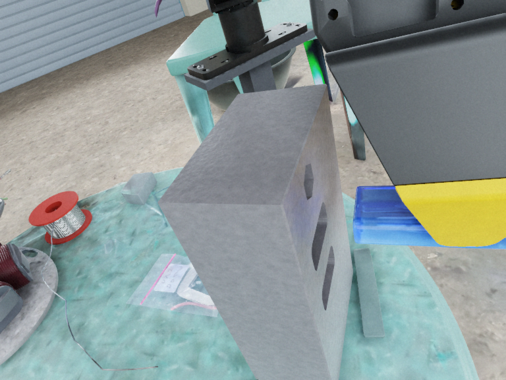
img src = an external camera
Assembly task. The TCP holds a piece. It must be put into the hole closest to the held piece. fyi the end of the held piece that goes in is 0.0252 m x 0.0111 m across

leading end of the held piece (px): (355, 213)
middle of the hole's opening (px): (319, 234)
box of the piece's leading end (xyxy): [351, 186, 359, 242]
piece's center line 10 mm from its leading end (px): (383, 213)
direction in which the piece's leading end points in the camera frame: [-0.92, 0.03, 0.40]
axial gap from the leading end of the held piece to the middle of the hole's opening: 13 mm
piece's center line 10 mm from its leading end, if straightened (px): (383, 214)
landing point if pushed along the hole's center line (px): (322, 212)
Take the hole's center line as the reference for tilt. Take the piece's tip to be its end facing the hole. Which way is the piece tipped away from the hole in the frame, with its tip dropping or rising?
dropping
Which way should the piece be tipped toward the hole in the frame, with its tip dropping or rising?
rising
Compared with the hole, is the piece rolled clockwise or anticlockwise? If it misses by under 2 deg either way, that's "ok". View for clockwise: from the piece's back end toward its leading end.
clockwise
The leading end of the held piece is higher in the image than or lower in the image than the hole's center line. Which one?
higher
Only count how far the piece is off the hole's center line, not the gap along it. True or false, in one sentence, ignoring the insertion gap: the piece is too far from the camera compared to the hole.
True, it is too far from the camera.
